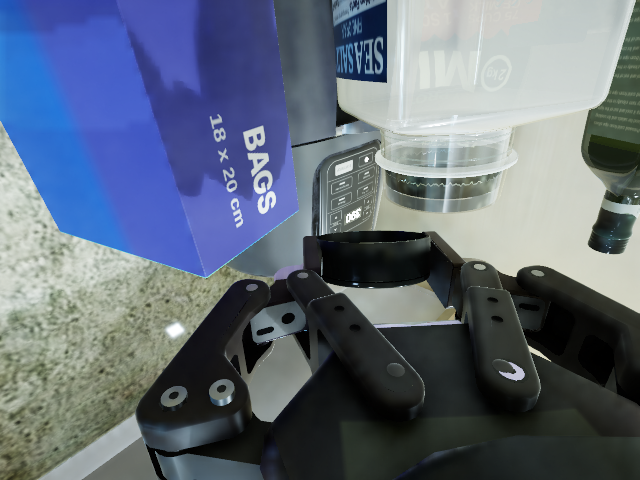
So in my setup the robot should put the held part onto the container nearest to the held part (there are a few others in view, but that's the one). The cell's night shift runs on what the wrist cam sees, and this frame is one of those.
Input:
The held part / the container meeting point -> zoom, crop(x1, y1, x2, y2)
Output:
crop(250, 80, 610, 440)
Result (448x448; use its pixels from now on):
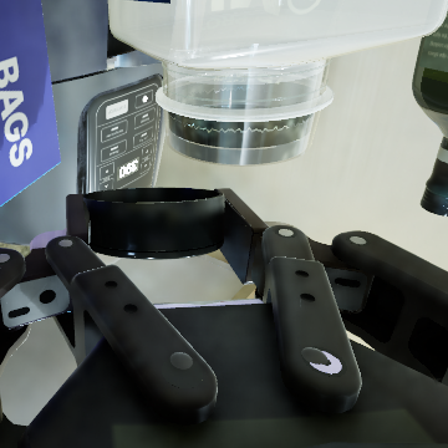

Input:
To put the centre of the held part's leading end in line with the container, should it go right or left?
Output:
right

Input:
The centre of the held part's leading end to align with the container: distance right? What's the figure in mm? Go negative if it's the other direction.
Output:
30

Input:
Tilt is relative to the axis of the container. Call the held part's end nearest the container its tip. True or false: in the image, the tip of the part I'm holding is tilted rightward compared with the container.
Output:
False

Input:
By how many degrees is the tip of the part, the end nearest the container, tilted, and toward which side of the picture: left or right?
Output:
2° to the left

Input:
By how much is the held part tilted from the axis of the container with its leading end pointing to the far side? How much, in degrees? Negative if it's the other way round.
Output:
22

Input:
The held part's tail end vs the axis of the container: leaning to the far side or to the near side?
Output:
near side

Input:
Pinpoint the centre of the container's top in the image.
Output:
(235, 138)

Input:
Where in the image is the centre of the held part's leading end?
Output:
(150, 193)

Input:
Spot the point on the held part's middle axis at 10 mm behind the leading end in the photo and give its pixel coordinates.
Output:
(151, 219)

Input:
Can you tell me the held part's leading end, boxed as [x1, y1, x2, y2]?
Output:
[81, 187, 224, 203]

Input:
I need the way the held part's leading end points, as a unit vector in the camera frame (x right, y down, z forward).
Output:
[-0.03, -0.99, -0.12]

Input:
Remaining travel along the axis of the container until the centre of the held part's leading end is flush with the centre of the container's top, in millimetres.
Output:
22 mm

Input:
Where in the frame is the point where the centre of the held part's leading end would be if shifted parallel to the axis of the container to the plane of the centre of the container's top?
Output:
(150, 142)
